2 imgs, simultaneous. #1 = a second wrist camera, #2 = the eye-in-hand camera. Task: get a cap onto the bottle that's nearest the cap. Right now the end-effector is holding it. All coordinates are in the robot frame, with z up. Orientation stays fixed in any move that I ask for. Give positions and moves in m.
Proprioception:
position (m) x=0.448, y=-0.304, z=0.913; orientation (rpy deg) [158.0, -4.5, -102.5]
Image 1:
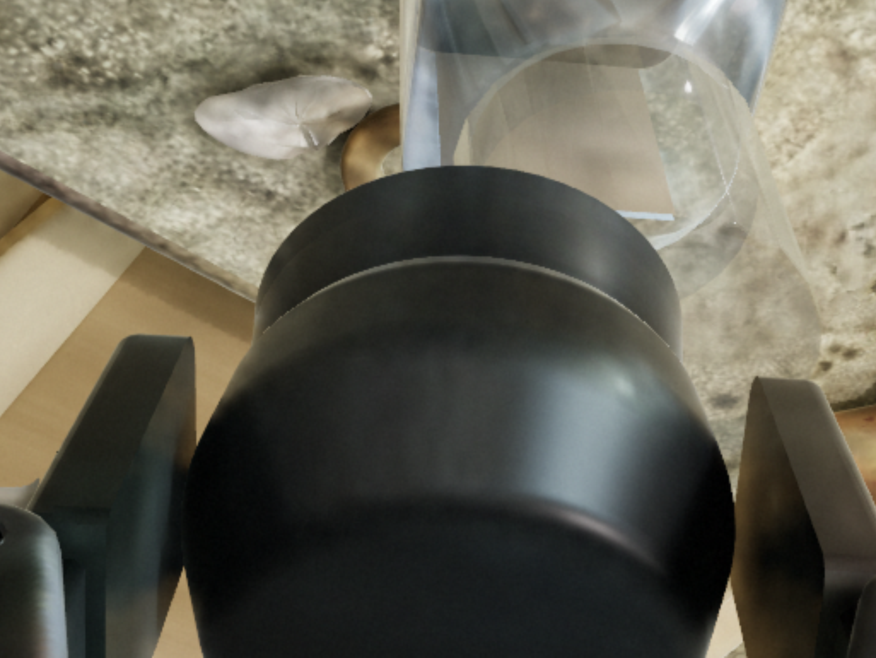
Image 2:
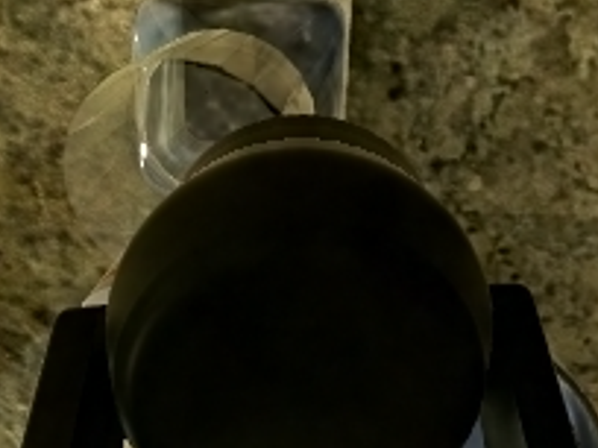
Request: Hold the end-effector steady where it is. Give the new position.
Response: x=0.448, y=-0.304, z=0.913
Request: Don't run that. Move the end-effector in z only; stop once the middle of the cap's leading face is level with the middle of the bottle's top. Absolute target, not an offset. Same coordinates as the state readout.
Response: x=0.448, y=-0.304, z=0.907
